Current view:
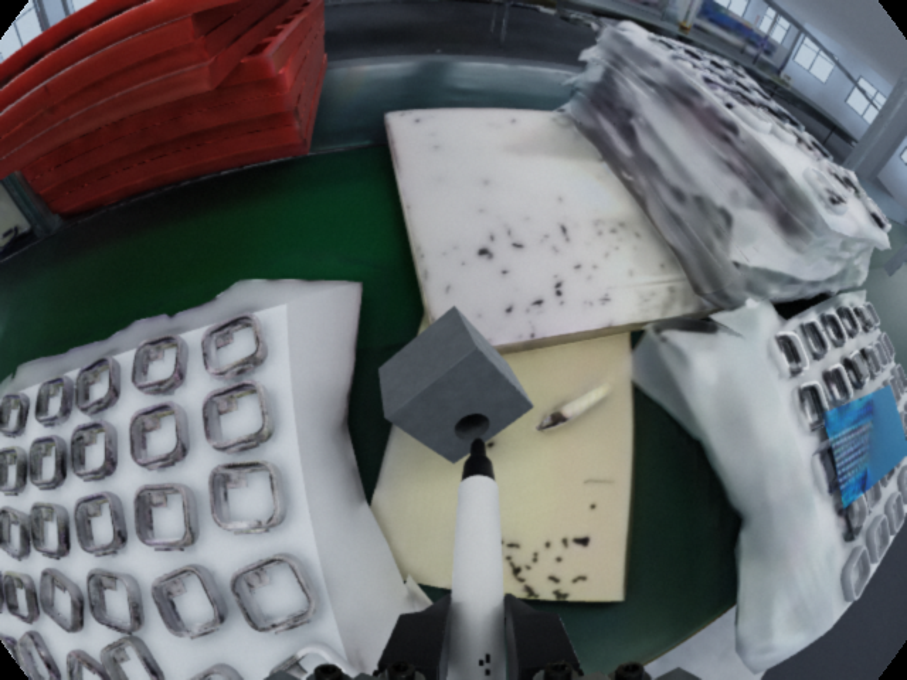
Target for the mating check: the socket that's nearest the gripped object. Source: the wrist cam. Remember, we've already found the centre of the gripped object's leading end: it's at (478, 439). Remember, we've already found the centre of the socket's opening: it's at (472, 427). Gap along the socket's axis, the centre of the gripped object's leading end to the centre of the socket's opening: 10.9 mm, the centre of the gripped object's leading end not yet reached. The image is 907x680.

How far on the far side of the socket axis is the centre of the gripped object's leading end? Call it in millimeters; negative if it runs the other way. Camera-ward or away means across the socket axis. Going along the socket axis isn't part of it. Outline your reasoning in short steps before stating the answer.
Leading end at (478, 439), socket at (472, 427)
Gap along the axis ≈ 10.9 mm
Pushed straight in, it lands at (472, 424)
Its miss has a component of 2.4 px closer to the camera
Scale that way ≈ 1.3 px/mm
Offset = 2.4 / 1.3 = 1.8 mm
Answer: -1.8

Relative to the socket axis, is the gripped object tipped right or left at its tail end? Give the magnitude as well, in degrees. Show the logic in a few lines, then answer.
Leading end at (478, 439)
50 mm back along its center line: (478, 520)
If it were straight, that would be at (511, 523)
The difference has a component of 29.2 px left
At about 2.51 px/mm, that's 29.2 / 2.51 = 11.6 mm
Its tail end leans asin(11.6 / 50) = 13° that way, so its leading end points right
Answer: 13° left

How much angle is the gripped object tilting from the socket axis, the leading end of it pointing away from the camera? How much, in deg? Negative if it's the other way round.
11

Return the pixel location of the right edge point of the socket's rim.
(489, 420)

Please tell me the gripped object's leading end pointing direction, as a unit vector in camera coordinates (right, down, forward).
[0.05, -0.43, 0.90]
